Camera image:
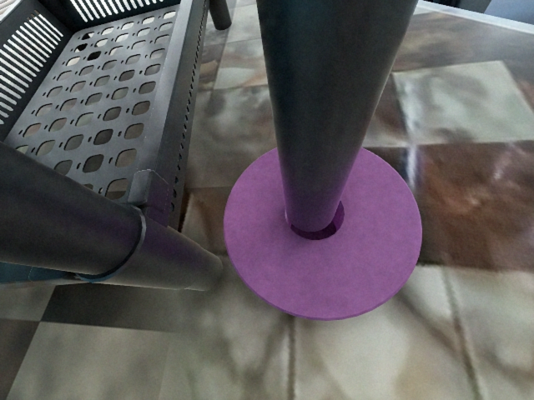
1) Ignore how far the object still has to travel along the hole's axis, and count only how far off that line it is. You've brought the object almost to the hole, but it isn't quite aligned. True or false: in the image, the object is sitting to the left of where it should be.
True

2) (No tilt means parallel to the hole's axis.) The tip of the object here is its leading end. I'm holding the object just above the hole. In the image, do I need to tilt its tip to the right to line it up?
Yes

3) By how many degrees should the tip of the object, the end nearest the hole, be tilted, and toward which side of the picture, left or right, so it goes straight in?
2° to the right

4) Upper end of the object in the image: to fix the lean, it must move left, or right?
left
